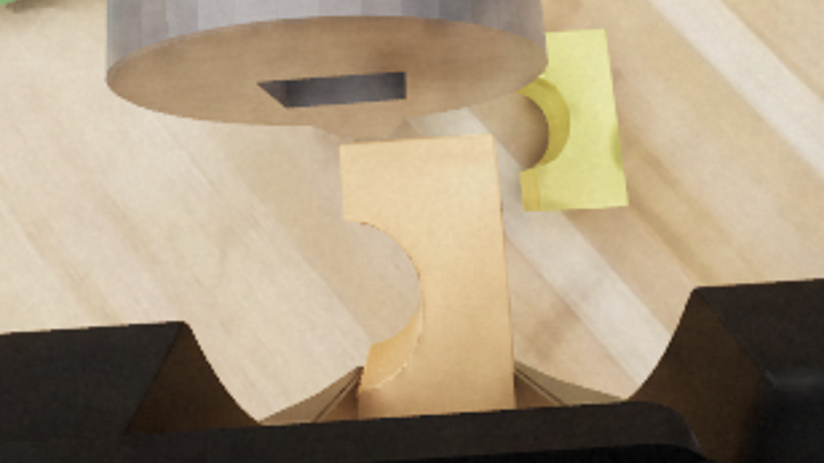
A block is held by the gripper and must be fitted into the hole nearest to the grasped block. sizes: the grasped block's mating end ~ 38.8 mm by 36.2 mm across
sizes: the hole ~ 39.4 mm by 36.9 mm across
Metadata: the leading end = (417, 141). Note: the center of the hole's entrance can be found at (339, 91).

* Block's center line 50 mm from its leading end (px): (430, 326)
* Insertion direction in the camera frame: [-0.07, -0.99, 0.15]
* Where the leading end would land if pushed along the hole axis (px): (412, 80)
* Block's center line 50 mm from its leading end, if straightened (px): (431, 330)

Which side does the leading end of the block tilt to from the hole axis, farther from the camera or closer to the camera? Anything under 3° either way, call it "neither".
Closer

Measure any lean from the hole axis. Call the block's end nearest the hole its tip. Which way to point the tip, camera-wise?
Away from the camera.

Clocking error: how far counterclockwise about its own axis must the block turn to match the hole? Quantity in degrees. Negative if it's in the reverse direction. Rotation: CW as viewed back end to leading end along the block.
-1

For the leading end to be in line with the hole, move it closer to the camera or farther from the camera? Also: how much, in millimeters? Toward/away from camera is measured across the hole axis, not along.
Hard to tell from this view: probably between 0.0 mm and 15.0 mm farther. A closer look or another angle would help.
